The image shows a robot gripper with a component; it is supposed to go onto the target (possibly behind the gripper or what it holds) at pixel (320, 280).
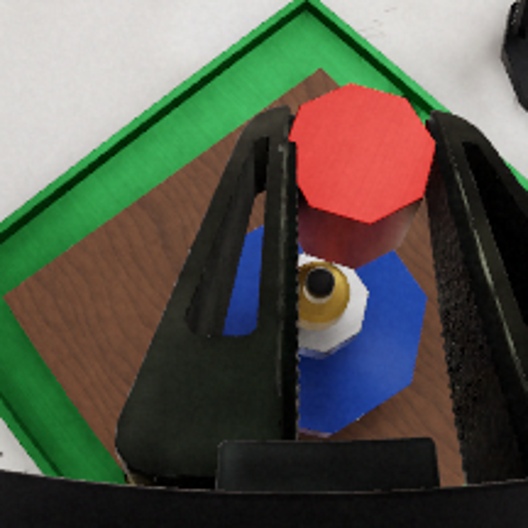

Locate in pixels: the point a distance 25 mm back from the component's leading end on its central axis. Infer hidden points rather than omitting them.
(359, 155)

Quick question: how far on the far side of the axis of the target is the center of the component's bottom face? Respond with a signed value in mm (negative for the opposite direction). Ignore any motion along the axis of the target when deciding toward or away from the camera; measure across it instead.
8.5

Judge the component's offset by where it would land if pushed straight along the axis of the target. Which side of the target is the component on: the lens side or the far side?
the far side

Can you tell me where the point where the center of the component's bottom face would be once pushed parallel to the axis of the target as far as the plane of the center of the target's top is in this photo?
(336, 248)

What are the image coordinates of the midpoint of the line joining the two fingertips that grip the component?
(353, 135)

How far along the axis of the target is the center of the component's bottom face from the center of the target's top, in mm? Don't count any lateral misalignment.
Hard to tell from nearly end-on: about 21 to 38 mm. A look from the side would settle it.

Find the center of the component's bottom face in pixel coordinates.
(347, 207)

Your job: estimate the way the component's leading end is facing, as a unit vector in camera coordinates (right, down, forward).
[0.01, 0.51, 0.86]

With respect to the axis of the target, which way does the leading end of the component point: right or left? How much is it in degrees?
right, 1°

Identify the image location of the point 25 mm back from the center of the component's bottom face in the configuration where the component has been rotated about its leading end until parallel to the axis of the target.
(361, 154)

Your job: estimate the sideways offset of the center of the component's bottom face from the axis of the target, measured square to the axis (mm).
8.7 mm
